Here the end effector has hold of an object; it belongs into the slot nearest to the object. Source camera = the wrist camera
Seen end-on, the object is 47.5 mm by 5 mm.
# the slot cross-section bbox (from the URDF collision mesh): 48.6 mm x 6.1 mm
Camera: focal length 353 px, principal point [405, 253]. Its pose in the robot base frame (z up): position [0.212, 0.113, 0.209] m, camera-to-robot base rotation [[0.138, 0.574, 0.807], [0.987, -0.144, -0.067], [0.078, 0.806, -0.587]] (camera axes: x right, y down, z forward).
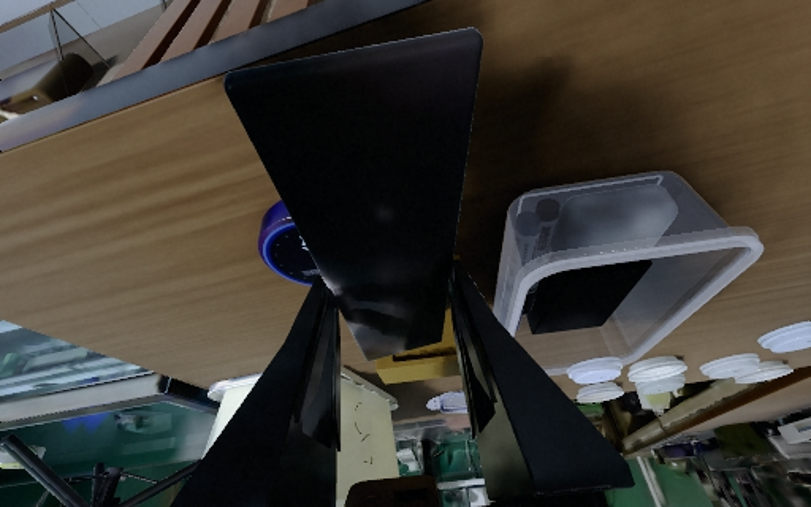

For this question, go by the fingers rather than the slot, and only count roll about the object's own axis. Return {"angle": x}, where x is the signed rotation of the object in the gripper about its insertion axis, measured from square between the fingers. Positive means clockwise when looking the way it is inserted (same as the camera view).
{"angle": -10}
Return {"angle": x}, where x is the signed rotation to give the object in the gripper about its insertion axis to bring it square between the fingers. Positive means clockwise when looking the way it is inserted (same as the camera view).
{"angle": 10}
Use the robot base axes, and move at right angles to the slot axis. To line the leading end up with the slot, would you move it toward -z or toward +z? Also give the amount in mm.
4 mm -z
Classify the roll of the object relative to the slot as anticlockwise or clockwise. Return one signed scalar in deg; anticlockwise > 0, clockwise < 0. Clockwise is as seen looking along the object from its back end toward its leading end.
10
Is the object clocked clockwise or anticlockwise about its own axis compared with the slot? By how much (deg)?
10° anticlockwise
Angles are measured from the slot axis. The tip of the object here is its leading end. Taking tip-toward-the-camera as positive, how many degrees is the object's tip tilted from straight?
-5 degrees
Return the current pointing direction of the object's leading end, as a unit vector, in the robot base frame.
[0.99, -0.09, -0.08]
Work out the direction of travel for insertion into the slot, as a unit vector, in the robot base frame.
[1.00, 0.00, 0.00]
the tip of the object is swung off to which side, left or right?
left
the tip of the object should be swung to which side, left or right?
right
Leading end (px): [403, 348]
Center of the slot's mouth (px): [427, 353]
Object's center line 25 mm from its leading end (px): [401, 335]
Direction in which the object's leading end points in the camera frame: [0.04, 0.52, 0.85]
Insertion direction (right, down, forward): [0.14, 0.57, 0.81]
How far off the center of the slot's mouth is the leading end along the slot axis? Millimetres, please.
Hard to tell from this far: about 6 to 32 mm. A closer look would help.
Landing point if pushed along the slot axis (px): [409, 362]
